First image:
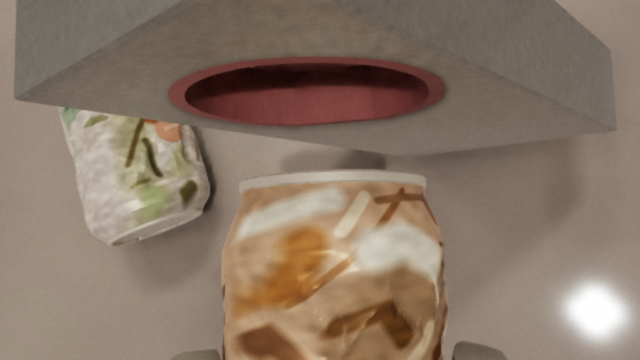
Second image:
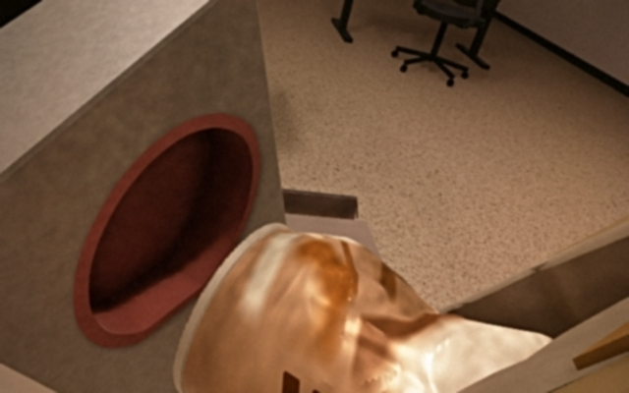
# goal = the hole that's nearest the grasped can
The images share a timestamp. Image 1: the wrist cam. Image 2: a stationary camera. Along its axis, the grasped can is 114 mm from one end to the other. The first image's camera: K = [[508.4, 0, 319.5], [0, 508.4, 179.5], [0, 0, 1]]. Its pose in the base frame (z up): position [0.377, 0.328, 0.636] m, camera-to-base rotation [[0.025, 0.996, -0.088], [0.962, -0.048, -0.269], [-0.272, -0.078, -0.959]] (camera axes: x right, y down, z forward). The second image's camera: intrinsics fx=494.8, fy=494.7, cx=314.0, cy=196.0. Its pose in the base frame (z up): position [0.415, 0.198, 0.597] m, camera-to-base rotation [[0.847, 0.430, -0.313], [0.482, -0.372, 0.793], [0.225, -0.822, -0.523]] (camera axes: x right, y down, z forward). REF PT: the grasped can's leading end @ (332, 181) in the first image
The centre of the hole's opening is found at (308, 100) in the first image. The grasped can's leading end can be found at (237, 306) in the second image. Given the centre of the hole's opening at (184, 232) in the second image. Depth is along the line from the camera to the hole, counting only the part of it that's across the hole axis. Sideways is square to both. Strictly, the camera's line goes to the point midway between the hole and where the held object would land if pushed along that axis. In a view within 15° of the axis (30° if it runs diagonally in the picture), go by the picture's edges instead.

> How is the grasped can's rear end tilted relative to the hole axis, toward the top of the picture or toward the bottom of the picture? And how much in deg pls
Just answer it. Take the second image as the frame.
Up, 1.2 degrees
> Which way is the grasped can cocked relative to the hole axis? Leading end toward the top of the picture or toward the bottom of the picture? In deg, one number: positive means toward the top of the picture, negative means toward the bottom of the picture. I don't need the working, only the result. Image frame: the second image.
-1.2
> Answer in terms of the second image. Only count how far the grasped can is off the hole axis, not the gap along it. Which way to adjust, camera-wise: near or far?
Near.
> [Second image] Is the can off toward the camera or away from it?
away
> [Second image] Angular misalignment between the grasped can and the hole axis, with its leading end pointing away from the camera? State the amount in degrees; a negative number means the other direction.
+0.6
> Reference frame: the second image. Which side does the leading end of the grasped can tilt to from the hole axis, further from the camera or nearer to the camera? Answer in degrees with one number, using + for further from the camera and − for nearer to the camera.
+0.6
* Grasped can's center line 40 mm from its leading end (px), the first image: (336, 318)
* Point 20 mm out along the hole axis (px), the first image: (309, 173)
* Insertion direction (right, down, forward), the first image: [-0.03, -1.00, 0.09]
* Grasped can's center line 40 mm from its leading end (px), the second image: (358, 378)
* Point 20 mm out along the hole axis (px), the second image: (240, 265)
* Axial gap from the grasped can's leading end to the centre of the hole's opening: 2.08 cm
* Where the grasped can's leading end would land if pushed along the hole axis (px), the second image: (183, 272)
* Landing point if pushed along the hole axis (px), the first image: (330, 112)
